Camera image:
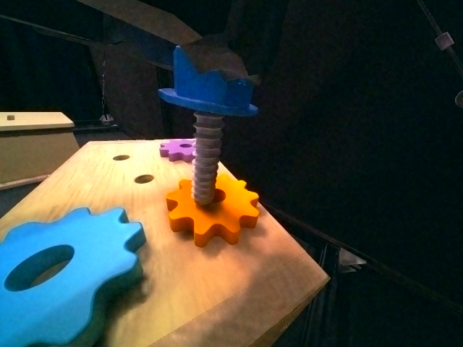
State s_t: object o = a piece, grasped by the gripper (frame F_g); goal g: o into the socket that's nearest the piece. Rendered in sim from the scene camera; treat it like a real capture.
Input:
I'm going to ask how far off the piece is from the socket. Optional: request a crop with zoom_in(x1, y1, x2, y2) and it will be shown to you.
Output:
zoom_in(110, 110, 280, 280)
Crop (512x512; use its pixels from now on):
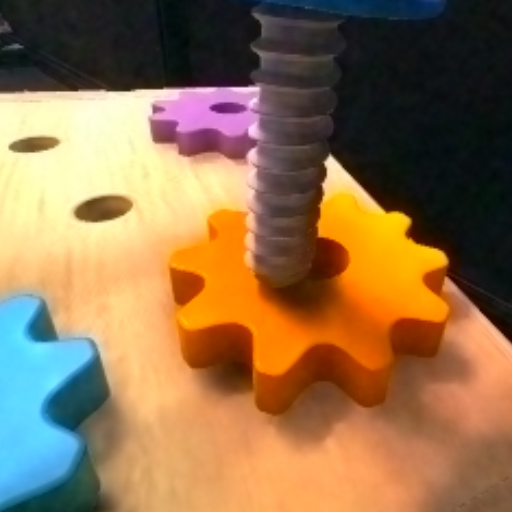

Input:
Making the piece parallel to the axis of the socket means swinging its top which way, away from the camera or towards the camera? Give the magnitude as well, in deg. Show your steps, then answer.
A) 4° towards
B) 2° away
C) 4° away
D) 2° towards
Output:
If it were straight, the piece would be seen about 51° from end-on
It's seen about 47° from end-on
Its top leans 51 - 47 = 4° towards the camera, so its leading end points away from the camera
So: C

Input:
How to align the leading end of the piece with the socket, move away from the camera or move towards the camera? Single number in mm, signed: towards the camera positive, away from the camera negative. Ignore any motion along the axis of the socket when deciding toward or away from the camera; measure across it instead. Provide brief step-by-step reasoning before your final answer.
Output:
Leading end at (282, 266), socket at (316, 256)
Gap along the axis ≈ 1.7 mm
Pushed straight in, it lands at (282, 273)
Its miss has a component of 17.0 px towards the camera
Scale that way ≈ 3.39 px/mm
Offset = 17.0 / 3.39 = 5.0 mm
So: -5.0

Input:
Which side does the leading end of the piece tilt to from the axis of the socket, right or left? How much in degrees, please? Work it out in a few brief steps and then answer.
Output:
Leading end at (282, 266)
30 mm back along its center line: (296, 111)
If it were straight, that would be at (283, 105)
The difference has a component of 13.6 px right
At about 7.02 px/mm, that's 13.6 / 7.02 = 1.9 mm
Its top leans asin(1.9 / 30) = 4° that way, so its leading end points left
So: left, 4°

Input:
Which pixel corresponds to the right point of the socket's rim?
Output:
(350, 256)

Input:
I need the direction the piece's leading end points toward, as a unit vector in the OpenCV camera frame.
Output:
[-0.17, 0.83, 0.53]

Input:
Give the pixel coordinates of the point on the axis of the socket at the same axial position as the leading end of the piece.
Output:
(316, 249)

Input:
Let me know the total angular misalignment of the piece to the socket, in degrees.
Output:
5°
